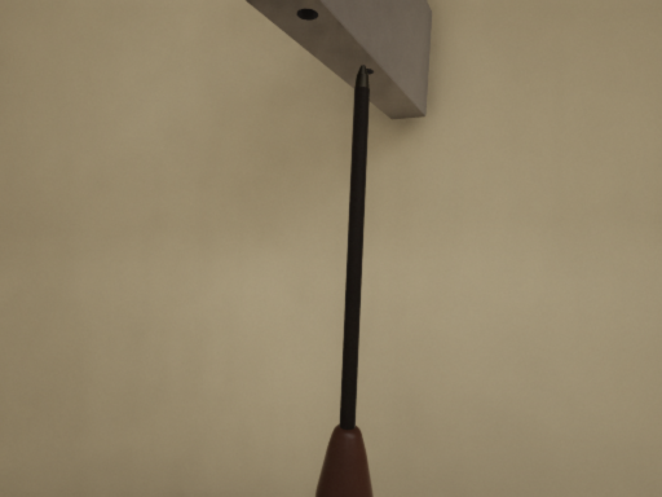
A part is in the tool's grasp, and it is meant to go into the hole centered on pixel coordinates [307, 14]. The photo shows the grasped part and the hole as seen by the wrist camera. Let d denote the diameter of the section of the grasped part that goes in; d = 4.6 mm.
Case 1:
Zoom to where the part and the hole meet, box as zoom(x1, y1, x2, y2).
zoom(280, 0, 500, 220)
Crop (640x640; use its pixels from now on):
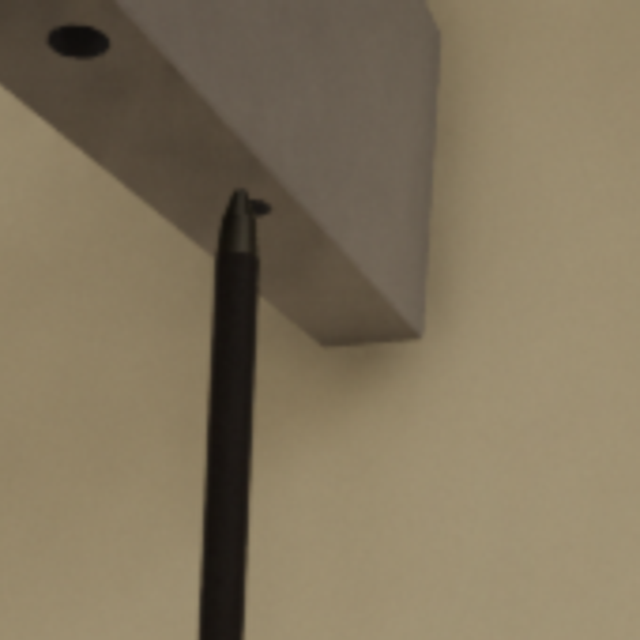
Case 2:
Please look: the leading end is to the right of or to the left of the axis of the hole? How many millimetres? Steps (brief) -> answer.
Leading end at (240, 192), hole at (78, 42)
Gap along the axis ≈ 8.4 mm
Pushed straight in, it lands at (244, 105)
Its miss has a component of 168.4 px right
Scale that way ≈ 10.53 px/mm
Offset = 168.4 / 10.53 = 16.0 mm
Final answer: Right, 16.0 mm
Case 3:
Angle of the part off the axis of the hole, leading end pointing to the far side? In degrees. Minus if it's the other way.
5
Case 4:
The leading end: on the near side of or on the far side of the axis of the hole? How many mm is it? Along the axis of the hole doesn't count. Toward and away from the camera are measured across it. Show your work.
Leading end at (240, 192), hole at (78, 42)
Gap along the axis ≈ 8.4 mm
Pushed straight in, it lands at (244, 105)
Its miss has a component of 55.1 px to the far side
Scale that way ≈ 5.37 px/mm
Offset = 55.1 / 5.37 = 10.3 mm
Final answer: Far side, 10.3 mm
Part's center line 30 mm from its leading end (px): (226, 490)
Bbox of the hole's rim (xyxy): [46, 24, 109, 58]
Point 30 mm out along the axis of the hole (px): (64, 379)
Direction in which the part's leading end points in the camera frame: [0.05, -1.00, 0.02]
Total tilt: 5°
